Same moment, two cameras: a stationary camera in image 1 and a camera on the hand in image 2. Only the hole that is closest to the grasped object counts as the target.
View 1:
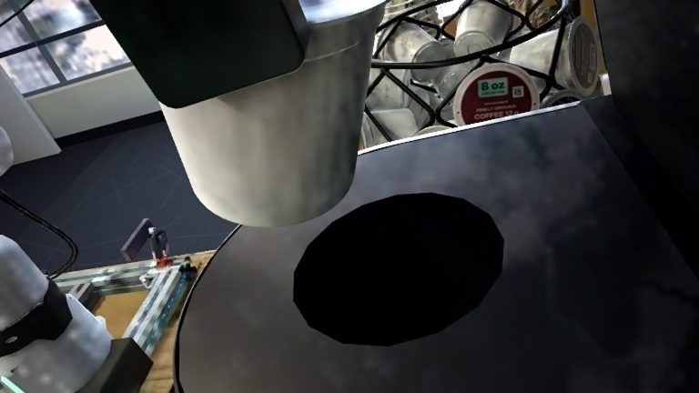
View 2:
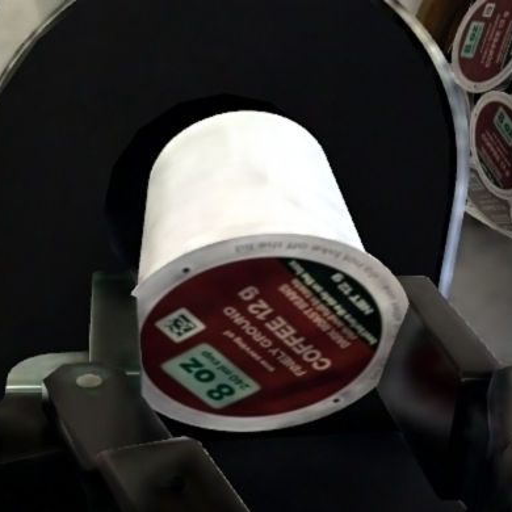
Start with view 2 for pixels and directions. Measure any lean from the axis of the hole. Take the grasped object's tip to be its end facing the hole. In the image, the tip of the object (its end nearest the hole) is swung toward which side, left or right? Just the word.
right
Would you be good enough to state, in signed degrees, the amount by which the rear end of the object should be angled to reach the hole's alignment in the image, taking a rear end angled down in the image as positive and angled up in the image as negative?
-19°
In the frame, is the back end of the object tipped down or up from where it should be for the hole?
down
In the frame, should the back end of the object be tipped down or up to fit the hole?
up
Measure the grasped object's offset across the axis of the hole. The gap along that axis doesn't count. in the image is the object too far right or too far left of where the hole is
too far left
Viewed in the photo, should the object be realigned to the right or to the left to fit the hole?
Right
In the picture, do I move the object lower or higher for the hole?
Move it lower in the picture.
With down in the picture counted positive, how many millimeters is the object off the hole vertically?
-19.2 mm
